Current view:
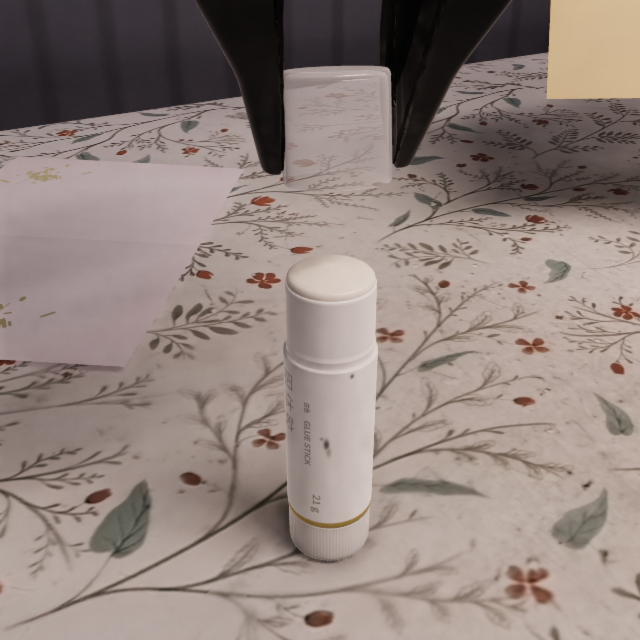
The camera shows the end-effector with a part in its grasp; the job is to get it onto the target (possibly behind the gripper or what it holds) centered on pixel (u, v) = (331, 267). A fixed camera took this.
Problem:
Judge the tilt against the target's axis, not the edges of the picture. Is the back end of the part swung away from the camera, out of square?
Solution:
Yes
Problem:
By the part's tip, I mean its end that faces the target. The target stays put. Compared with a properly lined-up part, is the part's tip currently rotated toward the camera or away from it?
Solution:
The tip is rotated 10° toward the camera.
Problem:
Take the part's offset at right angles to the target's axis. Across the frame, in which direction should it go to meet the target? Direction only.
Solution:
left
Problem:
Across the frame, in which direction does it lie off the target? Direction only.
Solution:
right
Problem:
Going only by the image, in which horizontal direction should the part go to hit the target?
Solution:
Leftward
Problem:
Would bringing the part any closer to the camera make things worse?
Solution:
No
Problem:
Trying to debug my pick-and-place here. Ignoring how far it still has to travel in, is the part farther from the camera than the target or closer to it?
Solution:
Farther
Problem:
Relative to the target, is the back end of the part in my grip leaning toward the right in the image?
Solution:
No
